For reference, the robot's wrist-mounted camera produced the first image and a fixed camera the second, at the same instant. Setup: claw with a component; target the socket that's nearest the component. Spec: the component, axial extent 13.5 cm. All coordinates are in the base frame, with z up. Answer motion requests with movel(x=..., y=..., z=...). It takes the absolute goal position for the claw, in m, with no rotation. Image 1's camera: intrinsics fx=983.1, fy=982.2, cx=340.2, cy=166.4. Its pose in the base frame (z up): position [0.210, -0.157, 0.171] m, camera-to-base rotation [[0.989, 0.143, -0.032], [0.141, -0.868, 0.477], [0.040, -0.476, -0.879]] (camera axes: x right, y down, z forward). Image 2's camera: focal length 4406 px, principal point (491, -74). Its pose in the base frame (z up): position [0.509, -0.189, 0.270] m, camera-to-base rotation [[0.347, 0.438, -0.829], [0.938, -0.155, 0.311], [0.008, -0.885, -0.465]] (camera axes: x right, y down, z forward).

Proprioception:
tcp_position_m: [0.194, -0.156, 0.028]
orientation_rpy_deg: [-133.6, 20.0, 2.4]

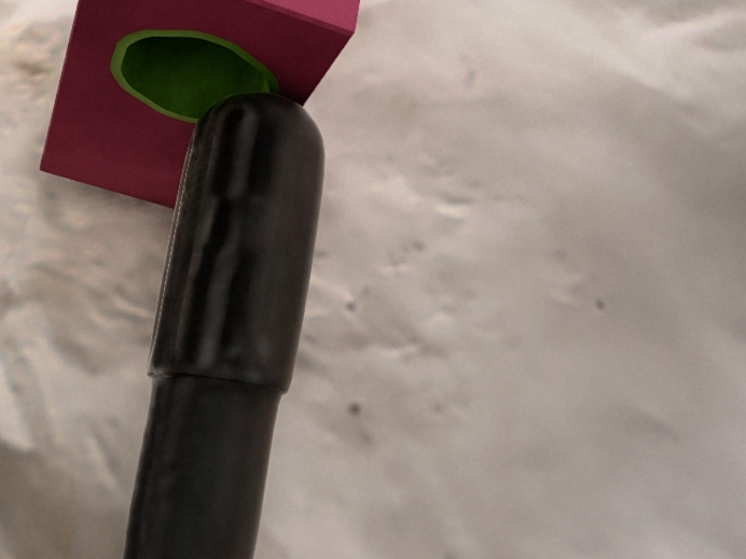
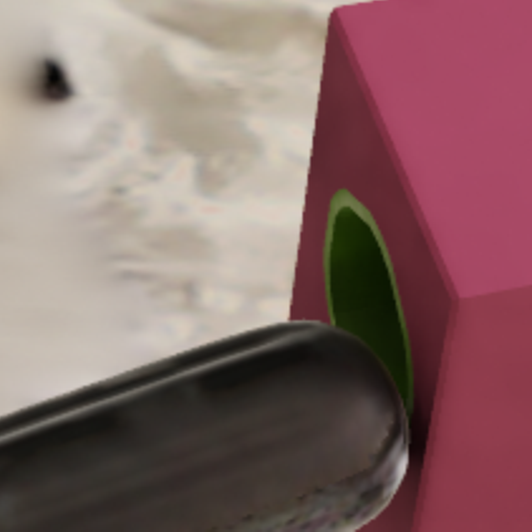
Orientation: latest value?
[-133.6, 20.0, 2.4]
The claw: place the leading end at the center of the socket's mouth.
movel(x=0.183, y=-0.155, z=0.029)
